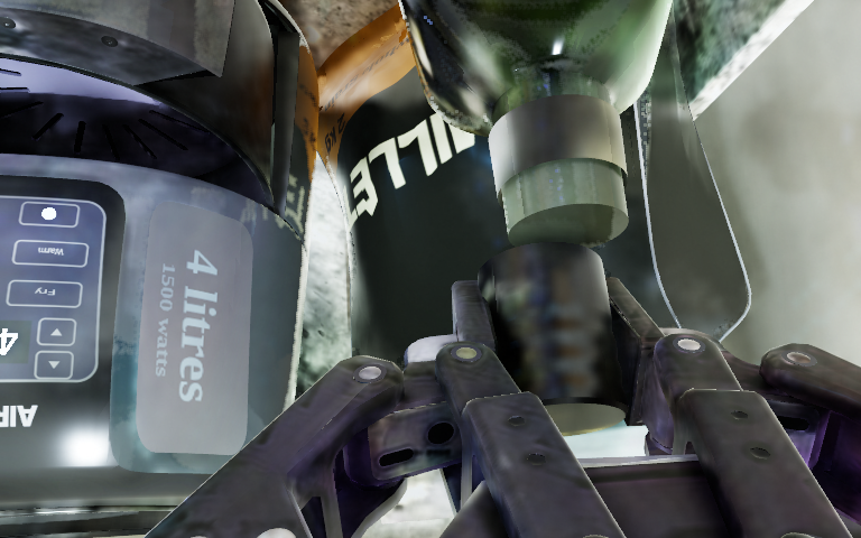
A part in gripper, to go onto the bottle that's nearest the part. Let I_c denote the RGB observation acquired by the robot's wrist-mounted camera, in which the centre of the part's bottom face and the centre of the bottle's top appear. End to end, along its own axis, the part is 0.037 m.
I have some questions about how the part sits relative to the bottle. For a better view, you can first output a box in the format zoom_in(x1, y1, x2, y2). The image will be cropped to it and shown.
zoom_in(430, 150, 750, 470)
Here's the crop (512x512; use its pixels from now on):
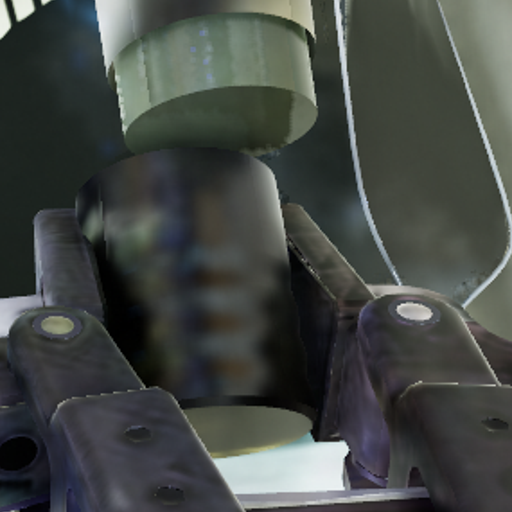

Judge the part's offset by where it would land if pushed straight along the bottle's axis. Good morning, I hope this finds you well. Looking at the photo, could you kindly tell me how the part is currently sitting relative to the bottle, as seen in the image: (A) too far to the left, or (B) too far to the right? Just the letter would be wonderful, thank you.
A

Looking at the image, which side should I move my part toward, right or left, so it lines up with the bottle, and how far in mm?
Right, 7.9 mm

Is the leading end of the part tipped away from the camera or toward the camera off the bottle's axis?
away

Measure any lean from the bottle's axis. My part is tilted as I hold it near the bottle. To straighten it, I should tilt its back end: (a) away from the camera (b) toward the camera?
a

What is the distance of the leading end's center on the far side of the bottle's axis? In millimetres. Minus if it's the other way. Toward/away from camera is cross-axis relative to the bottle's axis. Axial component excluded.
12.8

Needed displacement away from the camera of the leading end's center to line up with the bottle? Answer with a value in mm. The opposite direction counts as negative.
-12.8

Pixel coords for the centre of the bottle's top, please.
[219, 129]

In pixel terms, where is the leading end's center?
[174, 197]

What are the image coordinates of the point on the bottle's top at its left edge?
[124, 142]

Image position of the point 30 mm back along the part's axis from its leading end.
[198, 384]

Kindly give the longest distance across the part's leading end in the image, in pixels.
201 px

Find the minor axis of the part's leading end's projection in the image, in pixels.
90 px

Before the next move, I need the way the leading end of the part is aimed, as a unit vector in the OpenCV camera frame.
[-0.04, -0.88, 0.47]

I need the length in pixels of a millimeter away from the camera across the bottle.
2.8

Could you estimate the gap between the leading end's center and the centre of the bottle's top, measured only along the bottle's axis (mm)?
4.8 mm

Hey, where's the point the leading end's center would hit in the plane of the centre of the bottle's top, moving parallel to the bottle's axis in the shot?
[170, 168]
